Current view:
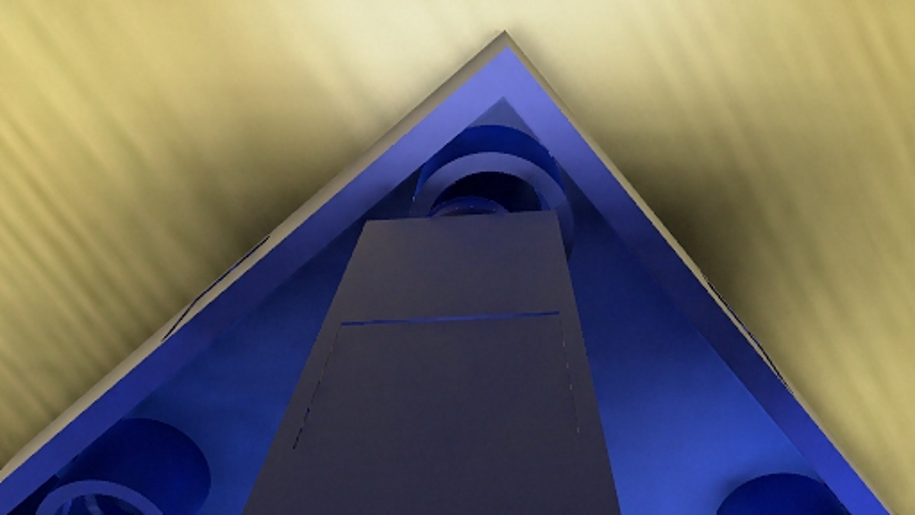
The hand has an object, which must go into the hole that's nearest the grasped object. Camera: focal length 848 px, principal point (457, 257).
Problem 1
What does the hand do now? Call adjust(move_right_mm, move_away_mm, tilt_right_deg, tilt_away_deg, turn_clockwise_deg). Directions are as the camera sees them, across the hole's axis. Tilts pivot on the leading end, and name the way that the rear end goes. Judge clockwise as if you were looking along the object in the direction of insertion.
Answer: adjust(3.7, -2.1, 0, -1, 0)
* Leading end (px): (470, 246)
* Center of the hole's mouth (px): (490, 234)
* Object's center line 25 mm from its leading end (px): (466, 301)
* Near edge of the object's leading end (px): (471, 193)
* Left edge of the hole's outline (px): (424, 233)
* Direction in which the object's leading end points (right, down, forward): [0.04, -0.37, 0.93]
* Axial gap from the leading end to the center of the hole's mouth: 1 mm
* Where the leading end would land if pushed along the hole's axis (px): (470, 244)
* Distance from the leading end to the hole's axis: 4 mm
